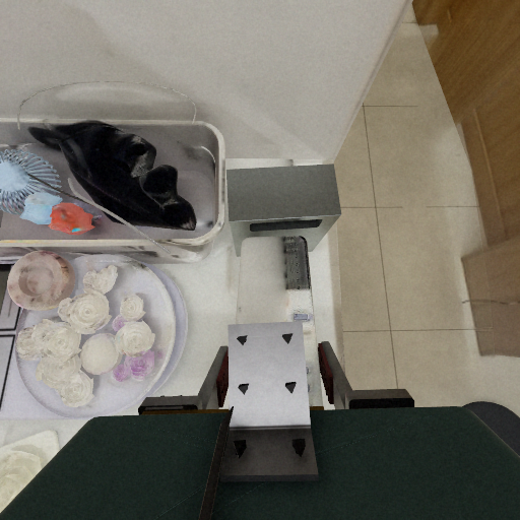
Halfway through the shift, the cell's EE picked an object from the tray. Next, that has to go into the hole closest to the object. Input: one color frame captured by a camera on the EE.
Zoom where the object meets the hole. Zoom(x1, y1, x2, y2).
zoom(210, 200, 360, 350)
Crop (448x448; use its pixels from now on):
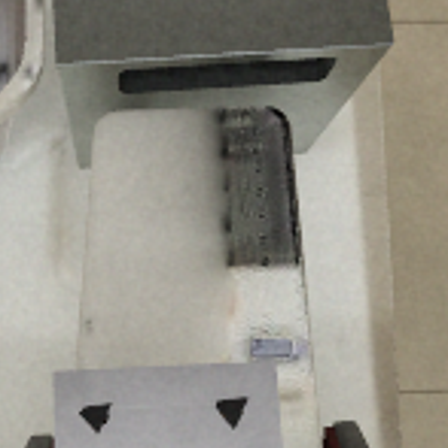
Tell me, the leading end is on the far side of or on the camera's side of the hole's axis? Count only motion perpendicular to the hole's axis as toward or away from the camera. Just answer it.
far side
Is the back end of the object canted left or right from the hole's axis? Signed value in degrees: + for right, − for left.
-3
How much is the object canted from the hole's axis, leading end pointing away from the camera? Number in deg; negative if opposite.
19
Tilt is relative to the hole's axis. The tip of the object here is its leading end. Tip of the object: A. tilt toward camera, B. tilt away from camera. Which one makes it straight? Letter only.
A
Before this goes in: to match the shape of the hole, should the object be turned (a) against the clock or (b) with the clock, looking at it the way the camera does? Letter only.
b
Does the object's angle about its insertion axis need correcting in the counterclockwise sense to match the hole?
No.
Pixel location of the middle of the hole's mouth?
[225, 76]
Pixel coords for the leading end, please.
[191, 121]
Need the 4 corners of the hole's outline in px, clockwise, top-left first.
[118, 70], [340, 56], [323, 81], [118, 94]
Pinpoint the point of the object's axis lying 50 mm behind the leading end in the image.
[193, 281]
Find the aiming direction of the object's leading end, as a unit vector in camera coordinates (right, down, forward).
[0.01, -0.85, 0.53]
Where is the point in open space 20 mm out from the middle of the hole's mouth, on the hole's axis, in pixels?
[233, 149]
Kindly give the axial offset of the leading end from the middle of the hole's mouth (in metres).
0.0052 m
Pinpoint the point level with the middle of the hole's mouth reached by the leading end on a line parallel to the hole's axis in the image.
[189, 103]
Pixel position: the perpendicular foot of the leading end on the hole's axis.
[227, 94]
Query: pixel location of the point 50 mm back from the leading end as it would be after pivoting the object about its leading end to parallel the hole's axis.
[207, 297]
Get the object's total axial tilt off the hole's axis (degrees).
19°
